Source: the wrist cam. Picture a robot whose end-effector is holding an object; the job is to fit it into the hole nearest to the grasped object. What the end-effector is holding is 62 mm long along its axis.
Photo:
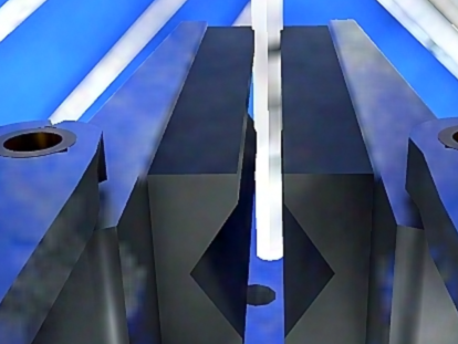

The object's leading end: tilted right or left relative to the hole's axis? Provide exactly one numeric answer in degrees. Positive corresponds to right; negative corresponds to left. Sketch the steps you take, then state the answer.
Leading end at (270, 253)
30 mm back along its center line: (267, 89)
If it were straight, that would be at (279, 90)
The difference has a component of 11.4 px left
At about 6.23 px/mm, that's 11.4 / 6.23 = 1.8 mm
Its tail end leans asin(1.8 / 30) = 3° that way, so its leading end points right
Answer: +3
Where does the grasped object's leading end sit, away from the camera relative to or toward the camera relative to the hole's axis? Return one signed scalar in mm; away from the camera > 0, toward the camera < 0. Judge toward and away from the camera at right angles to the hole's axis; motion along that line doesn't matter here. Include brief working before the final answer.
Leading end at (270, 253), hole at (256, 294)
Gap along the axis ≈ 7.3 mm
Pushed straight in, it lands at (268, 288)
Its miss has a component of 7.3 px away from the camera
Scale that way ≈ 3.0 px/mm
Offset = 7.3 / 3.0 = 2.4 mm
Answer: +2.4
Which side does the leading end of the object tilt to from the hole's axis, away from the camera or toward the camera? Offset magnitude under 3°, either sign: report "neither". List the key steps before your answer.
Leading end at (270, 253)
30 mm back along its center line: (267, 89)
If it were straight, that would be at (279, 90)
The difference has a component of 0.6 px away from the camera
At about 1.86 px/mm, that's 0.6 / 1.86 = 0.3 mm
Its tail end leans asin(0.3 / 30) = 1° that way, so its leading end points toward the camera
Answer: neither
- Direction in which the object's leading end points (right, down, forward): [0.02, 0.90, 0.43]
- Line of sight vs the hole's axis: 57°
